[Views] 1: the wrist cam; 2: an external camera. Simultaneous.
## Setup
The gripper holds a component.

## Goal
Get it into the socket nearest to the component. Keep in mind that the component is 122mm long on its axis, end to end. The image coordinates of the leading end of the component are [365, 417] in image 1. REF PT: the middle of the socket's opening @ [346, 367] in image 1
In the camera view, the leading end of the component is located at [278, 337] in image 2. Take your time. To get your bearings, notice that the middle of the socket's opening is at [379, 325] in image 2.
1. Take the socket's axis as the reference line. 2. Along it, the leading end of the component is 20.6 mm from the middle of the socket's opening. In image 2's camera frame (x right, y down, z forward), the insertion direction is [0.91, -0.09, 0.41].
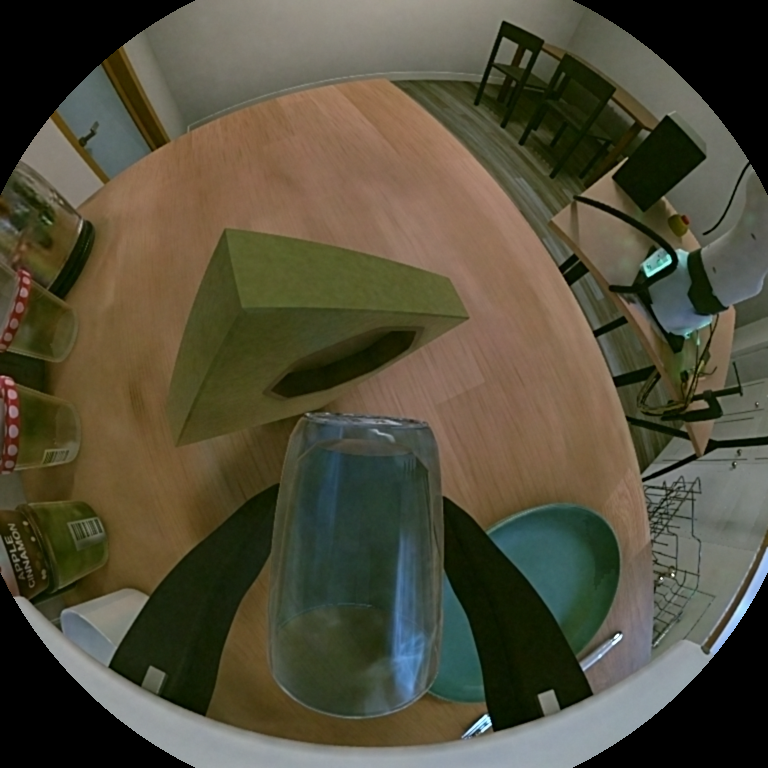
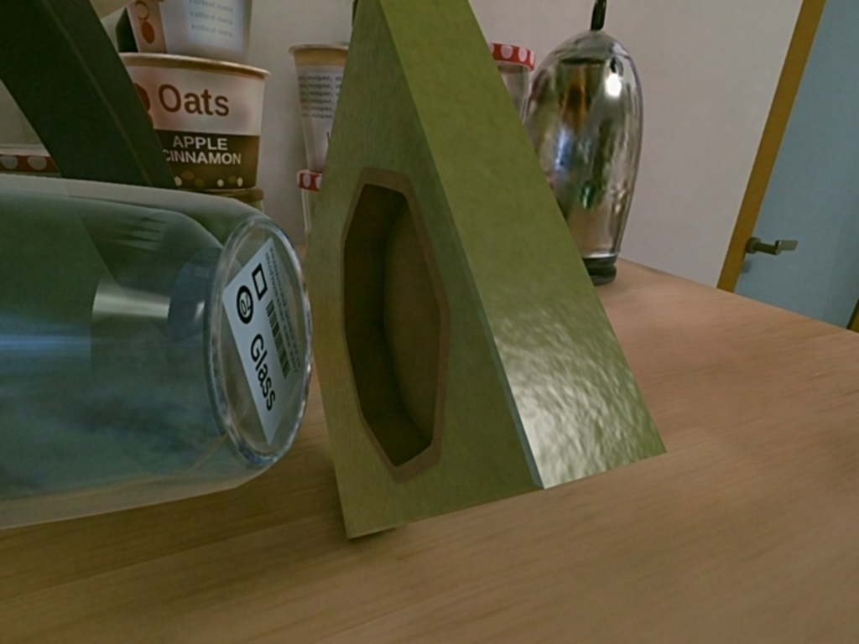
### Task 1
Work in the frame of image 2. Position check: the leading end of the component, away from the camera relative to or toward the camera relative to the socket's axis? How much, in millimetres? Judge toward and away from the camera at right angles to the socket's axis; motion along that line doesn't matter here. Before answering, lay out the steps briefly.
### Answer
Image 2: leading end at [278, 337], socket at [379, 325]
Image 1: leading end at [365, 417], socket at [346, 367]
Let g be the gap along the axis, d the offset away from image 2's camera, and s the offset downward in image 2
s ≈ 0.4 mm
In image 2 it looks 19.8 mm out along the axis: 0.95 g + 0.31 d = 19.8
In image 1 it looks -0.4 mm across the axis (right is positive): -0.93 d + 0.37 s = -0.4
Solving: g = 20.6 mm, d = 0.6 mm
=> away, 0.6 mm

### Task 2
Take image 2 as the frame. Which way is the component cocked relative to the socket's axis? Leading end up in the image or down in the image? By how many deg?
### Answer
down, 3°

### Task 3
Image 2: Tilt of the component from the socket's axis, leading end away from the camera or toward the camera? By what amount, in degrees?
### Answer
toward, 27°
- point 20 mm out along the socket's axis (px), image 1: [365, 415]
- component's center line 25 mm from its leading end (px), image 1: [361, 481]
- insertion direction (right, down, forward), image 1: [-0.39, -0.91, 0.13]
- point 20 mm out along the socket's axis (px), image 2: [281, 334]
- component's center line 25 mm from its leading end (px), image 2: [153, 342]
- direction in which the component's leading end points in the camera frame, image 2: [1.00, -0.04, -0.05]
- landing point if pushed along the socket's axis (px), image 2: [378, 326]
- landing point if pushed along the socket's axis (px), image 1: [345, 367]
